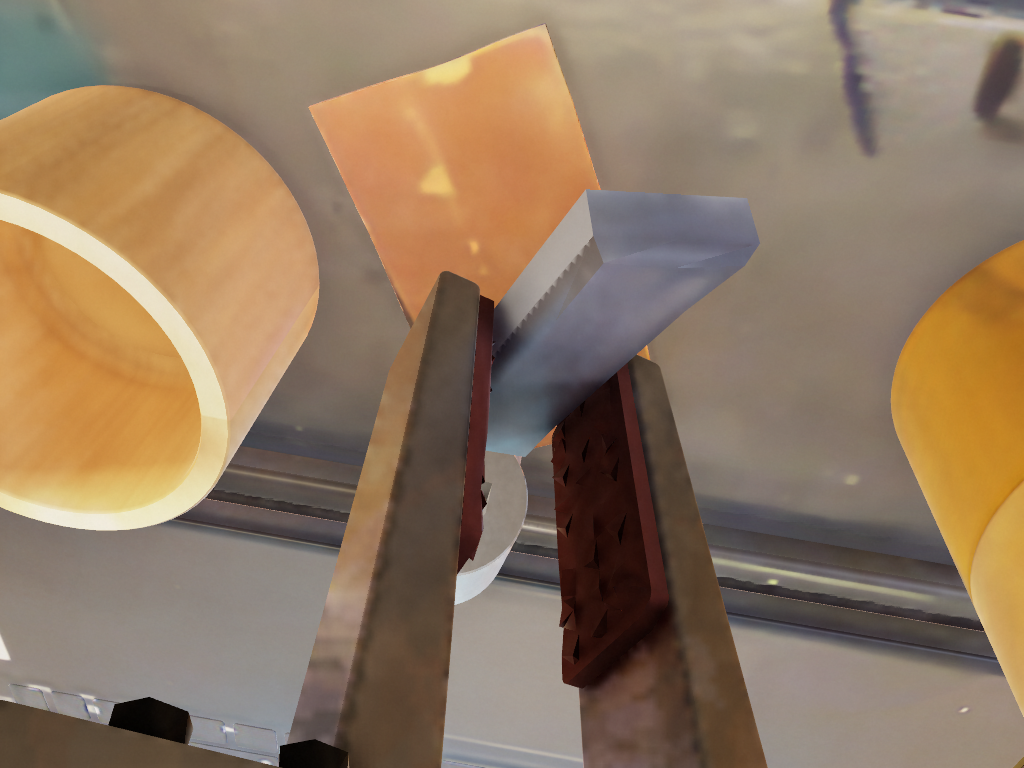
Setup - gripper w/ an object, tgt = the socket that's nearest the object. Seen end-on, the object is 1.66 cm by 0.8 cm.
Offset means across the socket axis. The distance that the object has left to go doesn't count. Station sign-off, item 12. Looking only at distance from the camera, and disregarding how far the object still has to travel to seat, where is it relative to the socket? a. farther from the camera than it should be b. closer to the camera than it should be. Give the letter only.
b
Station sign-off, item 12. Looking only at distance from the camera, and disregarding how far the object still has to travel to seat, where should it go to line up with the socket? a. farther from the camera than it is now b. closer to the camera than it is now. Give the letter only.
a
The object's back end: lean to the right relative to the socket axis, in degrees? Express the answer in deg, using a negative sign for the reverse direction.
17
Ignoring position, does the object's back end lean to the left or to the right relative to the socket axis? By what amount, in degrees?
Right, 17°
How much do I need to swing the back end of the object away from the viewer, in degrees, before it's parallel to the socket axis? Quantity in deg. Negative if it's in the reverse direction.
-8
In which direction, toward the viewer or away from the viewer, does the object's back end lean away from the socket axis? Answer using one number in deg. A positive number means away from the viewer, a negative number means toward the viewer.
8
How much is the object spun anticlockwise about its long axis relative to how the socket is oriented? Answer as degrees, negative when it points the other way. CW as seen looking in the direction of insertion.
15
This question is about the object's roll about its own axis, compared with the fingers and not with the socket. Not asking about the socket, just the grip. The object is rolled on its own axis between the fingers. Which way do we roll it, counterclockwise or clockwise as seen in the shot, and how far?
Clockwise, 15°
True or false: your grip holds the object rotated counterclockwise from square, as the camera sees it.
True
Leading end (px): (477, 431)
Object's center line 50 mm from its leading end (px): (676, 222)
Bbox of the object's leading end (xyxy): [424, 399, 529, 461]
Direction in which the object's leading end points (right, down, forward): [-0.43, 0.46, 0.77]
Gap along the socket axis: 54.9 mm
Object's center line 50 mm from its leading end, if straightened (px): (525, 230)
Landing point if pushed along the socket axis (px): (454, 527)
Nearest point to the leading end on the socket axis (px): (467, 385)
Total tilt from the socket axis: 19°
